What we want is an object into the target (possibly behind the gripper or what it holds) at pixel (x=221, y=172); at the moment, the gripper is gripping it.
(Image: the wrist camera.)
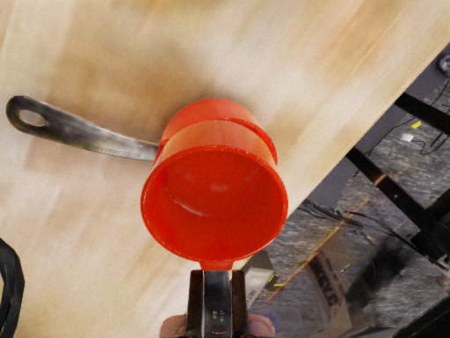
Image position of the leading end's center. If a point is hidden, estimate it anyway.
(216, 173)

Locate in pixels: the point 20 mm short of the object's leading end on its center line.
(215, 195)

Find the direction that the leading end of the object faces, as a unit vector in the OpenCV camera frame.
[-0.01, -0.49, 0.87]

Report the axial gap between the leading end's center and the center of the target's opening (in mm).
23.5

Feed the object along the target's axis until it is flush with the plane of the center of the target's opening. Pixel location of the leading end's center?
(208, 150)

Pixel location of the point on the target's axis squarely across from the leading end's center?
(229, 196)

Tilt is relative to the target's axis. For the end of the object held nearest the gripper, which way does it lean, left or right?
left

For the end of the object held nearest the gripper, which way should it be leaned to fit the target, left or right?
right

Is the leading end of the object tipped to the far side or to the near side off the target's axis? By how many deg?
8° to the far side

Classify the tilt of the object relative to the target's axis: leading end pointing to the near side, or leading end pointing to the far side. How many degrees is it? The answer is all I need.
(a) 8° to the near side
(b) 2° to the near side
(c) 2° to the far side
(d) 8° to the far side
d

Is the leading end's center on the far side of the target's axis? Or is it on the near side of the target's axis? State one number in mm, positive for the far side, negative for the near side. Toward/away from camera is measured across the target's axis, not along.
-17.9
